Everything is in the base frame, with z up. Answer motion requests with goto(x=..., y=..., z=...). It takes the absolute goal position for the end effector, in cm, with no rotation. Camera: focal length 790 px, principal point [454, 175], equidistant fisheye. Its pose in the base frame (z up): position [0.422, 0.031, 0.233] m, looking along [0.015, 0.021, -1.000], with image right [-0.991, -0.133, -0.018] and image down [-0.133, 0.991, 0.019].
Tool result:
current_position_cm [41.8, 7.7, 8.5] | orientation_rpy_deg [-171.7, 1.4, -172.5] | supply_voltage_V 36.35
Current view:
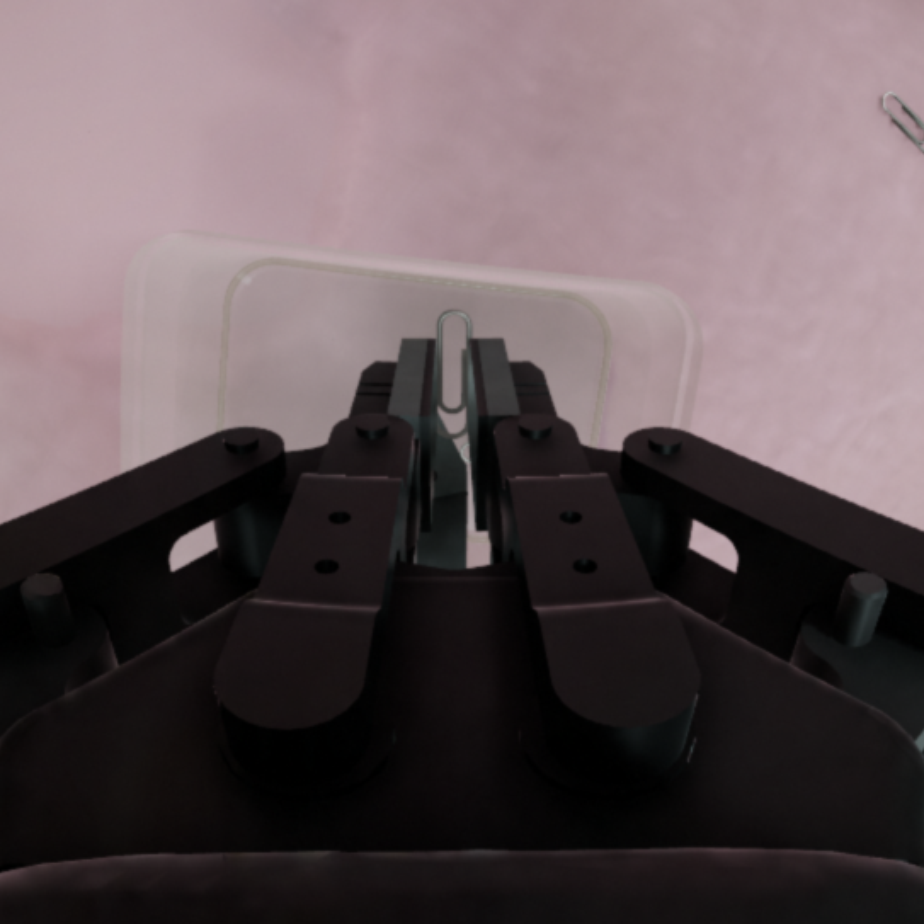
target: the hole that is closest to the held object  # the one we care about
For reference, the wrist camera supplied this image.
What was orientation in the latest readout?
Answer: [-171.7, 1.4, -172.5]
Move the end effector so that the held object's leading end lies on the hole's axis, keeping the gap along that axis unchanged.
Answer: goto(x=42.8, y=7.8, z=8.5)
